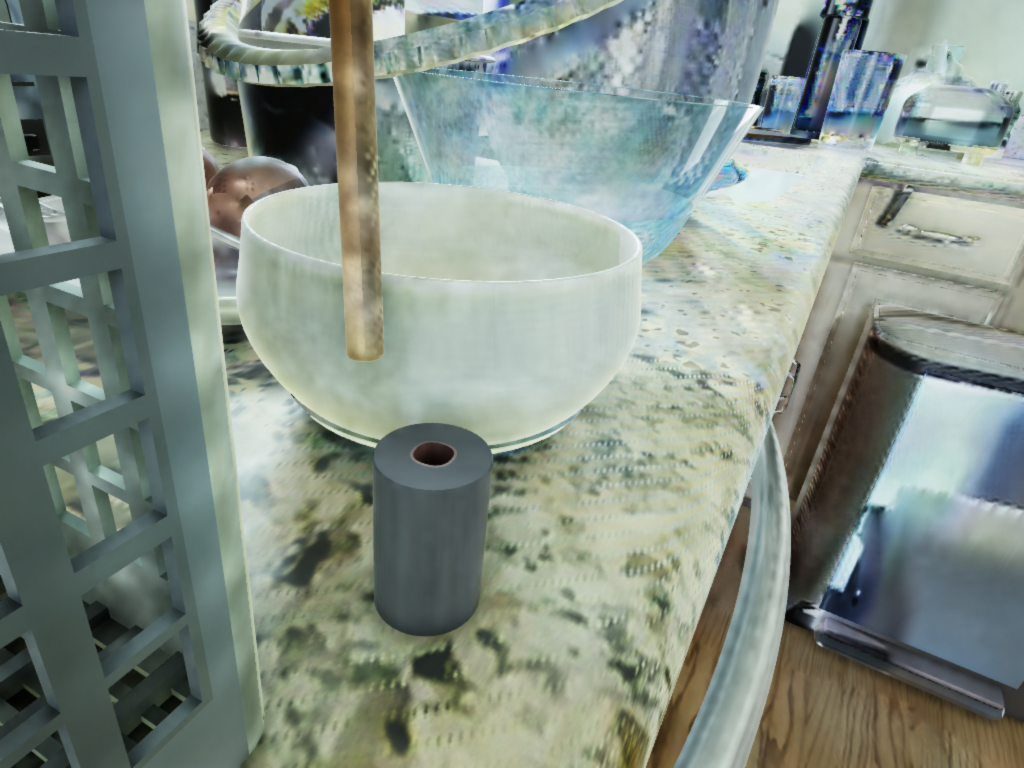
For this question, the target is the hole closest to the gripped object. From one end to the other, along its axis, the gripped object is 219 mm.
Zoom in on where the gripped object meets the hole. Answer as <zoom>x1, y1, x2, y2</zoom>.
<zoom>70, 160, 470, 560</zoom>
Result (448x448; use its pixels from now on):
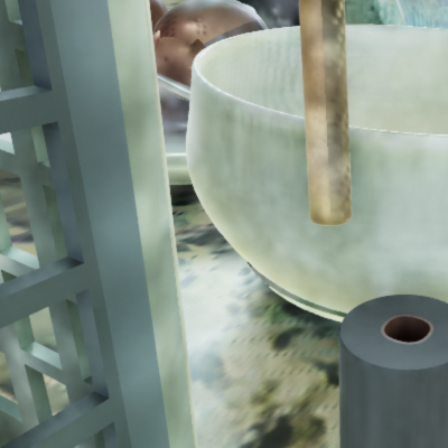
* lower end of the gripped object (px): (331, 222)
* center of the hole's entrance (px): (407, 328)
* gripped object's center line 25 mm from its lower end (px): (322, 25)
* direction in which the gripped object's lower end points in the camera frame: [-0.02, 0.97, 0.25]
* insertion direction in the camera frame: [-0.10, 0.88, 0.46]
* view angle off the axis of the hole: 56 degrees
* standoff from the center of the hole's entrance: 20.7 mm
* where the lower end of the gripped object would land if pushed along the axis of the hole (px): (333, 349)
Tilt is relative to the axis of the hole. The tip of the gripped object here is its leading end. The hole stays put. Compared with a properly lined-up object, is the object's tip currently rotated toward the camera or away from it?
The tip is rotated 13° toward the camera.
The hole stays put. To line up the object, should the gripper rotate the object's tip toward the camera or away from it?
Rotate the tip 13° away from the camera.
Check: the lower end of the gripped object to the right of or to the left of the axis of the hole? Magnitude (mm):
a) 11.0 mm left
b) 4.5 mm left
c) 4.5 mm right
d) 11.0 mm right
a
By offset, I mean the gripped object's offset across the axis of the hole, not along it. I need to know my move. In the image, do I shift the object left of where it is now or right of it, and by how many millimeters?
Right of it, 11.0 mm
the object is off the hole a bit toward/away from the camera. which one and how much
toward, 5.3 mm
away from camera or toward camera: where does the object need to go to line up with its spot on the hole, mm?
away from camera, 5.3 mm
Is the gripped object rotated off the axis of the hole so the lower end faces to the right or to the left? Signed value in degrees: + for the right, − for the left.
2
